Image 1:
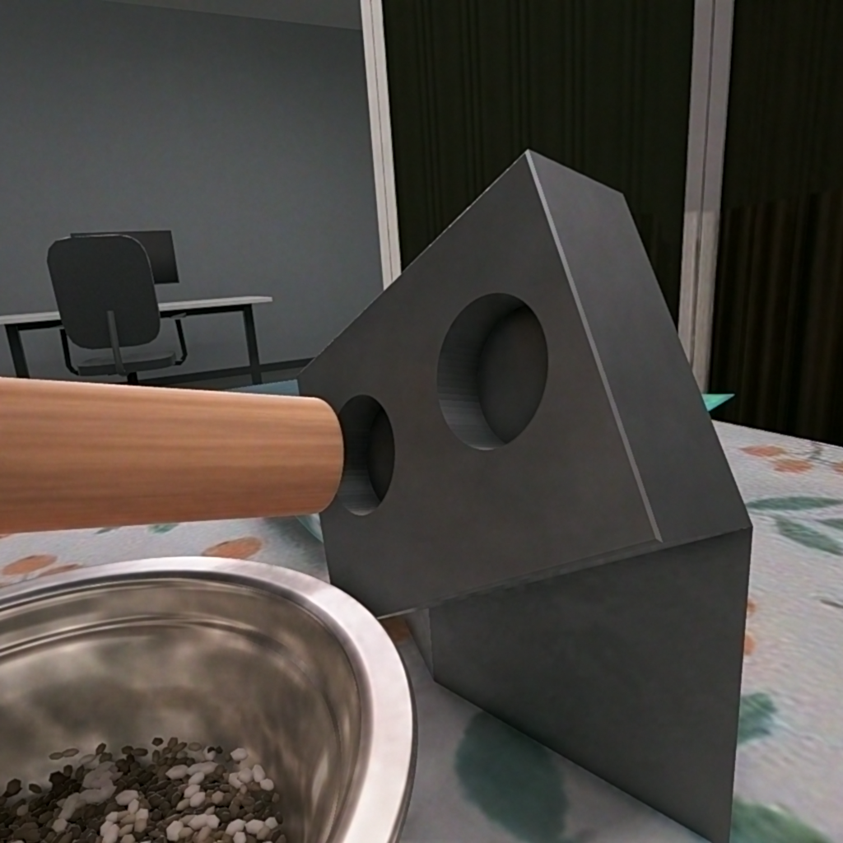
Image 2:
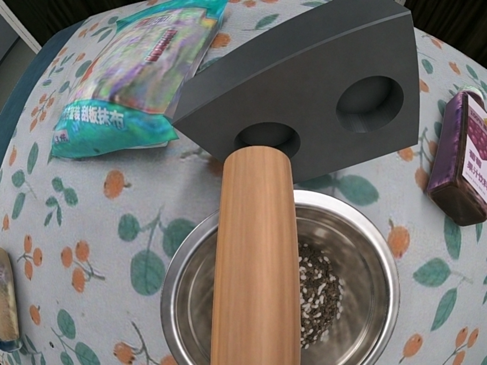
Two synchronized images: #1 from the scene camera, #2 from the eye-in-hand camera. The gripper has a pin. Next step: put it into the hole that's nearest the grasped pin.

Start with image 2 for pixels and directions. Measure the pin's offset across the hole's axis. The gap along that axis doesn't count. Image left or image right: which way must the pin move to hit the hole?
Image right
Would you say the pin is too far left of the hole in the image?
Yes
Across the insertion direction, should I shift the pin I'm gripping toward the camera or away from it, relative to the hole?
I should shift it toward the camera.
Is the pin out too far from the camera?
Yes
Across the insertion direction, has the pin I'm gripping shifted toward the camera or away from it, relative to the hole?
It has shifted away from the camera.
